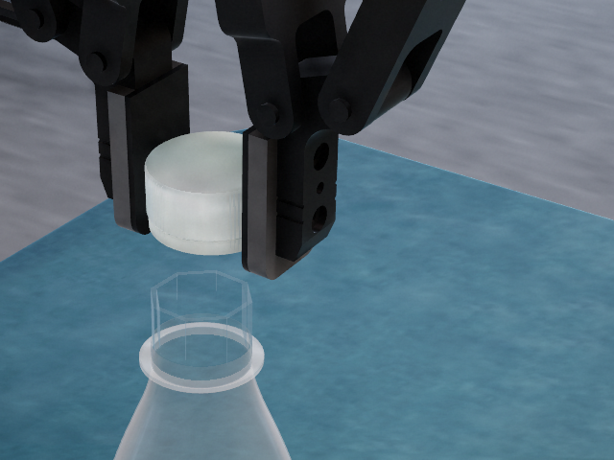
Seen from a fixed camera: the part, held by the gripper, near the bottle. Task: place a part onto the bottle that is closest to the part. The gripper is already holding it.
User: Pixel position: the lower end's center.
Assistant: [213, 222]

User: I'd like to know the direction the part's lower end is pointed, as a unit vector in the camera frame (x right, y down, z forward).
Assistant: [0.00, 0.86, 0.50]

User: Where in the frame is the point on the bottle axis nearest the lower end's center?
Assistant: [200, 208]

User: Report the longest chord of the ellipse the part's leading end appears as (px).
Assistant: 130

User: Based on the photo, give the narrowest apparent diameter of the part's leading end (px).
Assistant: 64

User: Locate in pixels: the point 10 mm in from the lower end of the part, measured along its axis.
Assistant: [212, 185]

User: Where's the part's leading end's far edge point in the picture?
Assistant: [213, 191]

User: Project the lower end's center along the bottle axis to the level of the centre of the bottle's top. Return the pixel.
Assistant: [214, 310]

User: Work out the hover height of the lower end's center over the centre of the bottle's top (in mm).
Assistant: 24.0

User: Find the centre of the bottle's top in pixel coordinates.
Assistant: [201, 295]

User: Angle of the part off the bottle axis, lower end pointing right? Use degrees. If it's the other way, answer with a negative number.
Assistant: 1

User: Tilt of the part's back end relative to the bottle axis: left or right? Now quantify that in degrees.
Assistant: 1° left

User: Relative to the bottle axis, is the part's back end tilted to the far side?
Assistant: no

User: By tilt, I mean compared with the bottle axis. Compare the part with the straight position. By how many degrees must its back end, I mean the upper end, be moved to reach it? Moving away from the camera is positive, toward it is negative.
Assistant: +2°

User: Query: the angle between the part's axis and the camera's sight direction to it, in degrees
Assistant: 60

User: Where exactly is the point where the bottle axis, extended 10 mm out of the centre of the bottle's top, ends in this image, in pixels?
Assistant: [200, 259]

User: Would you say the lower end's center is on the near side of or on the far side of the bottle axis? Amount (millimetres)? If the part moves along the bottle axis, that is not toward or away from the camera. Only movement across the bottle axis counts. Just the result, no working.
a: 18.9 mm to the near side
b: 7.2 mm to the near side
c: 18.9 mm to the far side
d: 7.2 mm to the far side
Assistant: b

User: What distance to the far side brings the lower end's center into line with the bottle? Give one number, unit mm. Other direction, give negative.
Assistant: 7.2
